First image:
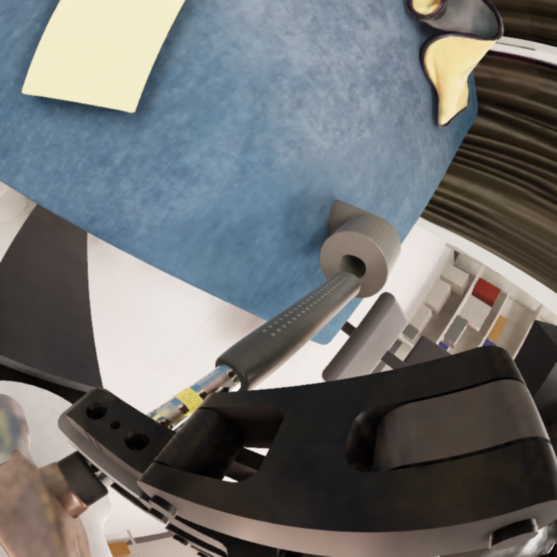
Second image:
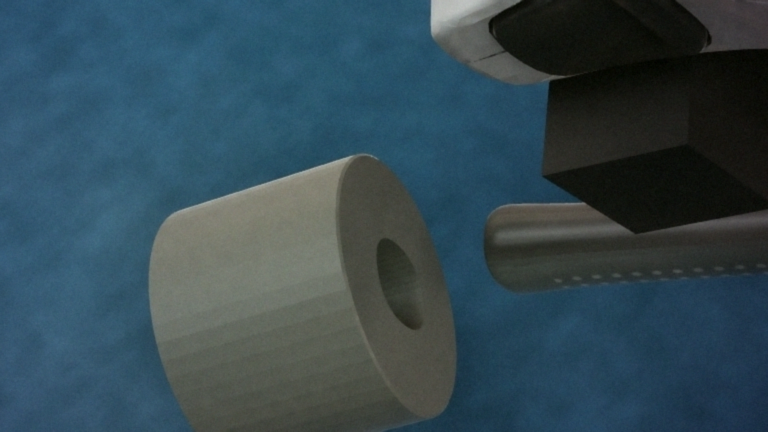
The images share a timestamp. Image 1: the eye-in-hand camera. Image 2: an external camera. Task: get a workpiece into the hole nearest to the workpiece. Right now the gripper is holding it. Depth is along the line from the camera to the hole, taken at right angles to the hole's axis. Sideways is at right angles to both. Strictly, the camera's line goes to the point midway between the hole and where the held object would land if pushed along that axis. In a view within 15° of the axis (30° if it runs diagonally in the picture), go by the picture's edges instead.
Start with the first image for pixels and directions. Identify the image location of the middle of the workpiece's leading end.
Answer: (347, 282)

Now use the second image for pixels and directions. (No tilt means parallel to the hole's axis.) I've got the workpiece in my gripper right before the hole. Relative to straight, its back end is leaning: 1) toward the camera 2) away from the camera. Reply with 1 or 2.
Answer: 1

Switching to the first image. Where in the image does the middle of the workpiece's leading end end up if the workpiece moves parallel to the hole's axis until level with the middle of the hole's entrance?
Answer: (359, 266)

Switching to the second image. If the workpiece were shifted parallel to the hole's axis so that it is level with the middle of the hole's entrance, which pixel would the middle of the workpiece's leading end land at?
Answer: (388, 283)

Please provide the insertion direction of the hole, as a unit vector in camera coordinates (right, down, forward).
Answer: [-0.90, 0.27, 0.35]

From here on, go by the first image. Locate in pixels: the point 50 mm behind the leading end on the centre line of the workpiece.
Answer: (318, 307)

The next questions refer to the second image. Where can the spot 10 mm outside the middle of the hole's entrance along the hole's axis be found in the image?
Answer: (439, 273)

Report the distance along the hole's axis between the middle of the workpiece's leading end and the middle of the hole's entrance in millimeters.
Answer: 28.2 mm

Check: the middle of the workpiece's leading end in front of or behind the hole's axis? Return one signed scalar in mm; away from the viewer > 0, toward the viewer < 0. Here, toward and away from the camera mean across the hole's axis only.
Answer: -7.3

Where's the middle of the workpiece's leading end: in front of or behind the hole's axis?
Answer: In front

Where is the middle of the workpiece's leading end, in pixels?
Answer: (500, 250)

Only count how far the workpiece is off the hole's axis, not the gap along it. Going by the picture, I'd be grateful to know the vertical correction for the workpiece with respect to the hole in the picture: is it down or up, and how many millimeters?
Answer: Down, 1.0 mm

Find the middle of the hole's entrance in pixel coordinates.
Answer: (400, 284)

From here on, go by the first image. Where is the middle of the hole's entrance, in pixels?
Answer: (352, 266)

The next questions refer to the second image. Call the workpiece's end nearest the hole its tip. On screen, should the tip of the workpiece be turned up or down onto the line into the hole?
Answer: down

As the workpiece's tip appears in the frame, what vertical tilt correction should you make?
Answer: Tip tilted down

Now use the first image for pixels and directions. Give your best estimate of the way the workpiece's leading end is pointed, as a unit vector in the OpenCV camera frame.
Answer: [0.56, -0.28, 0.78]

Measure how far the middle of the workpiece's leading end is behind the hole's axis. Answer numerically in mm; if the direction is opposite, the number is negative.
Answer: -5.3

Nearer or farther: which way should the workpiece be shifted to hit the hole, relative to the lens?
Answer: Farther

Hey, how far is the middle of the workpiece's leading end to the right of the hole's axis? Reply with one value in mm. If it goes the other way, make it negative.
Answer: 5.2
